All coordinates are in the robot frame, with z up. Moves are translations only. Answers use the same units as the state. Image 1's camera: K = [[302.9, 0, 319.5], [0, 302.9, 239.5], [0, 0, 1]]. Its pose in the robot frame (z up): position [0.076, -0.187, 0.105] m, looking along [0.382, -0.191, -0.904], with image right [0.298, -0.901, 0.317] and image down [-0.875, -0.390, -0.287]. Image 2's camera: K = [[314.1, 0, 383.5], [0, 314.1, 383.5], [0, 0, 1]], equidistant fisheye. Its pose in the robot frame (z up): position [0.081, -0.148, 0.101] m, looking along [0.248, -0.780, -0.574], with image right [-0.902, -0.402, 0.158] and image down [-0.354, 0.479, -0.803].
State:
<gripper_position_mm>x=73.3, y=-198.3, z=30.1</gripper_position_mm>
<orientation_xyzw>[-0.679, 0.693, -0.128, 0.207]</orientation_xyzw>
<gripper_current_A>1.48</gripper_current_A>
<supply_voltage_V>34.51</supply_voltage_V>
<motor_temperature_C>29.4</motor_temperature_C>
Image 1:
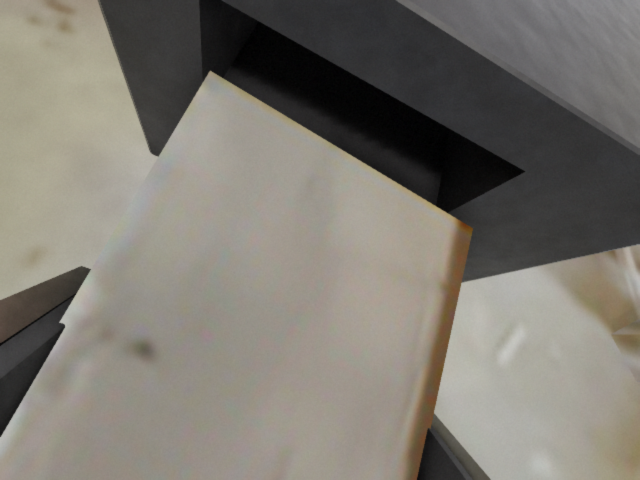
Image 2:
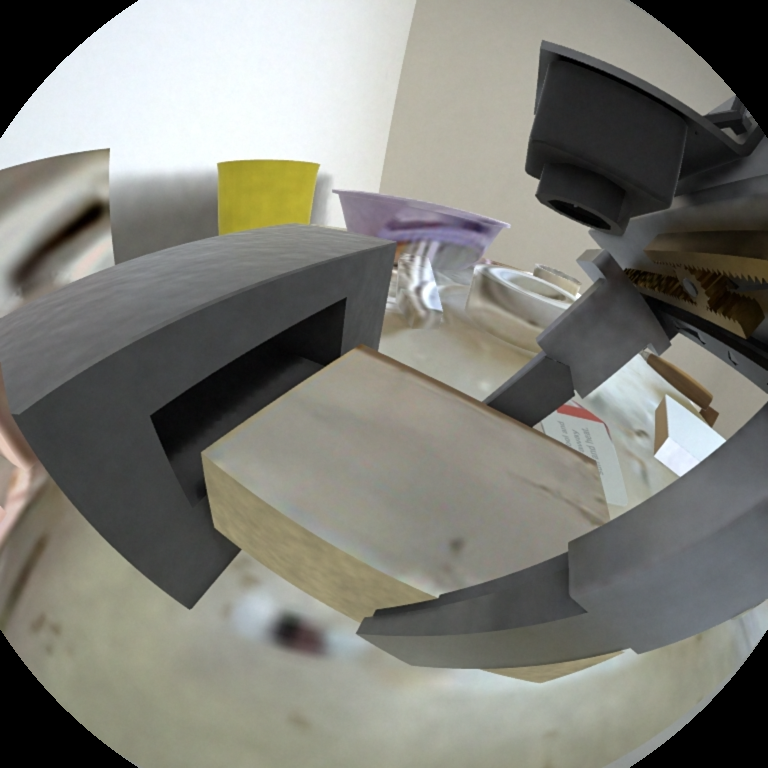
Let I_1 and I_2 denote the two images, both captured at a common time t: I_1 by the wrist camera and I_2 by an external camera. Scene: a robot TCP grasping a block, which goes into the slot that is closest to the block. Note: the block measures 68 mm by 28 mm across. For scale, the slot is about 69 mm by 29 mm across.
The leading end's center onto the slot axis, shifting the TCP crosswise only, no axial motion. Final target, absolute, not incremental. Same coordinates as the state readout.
x=73.3, y=-195.9, z=42.1

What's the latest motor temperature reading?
29.4 C

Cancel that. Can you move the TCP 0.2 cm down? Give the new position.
x=73.3, y=-198.3, z=28.1
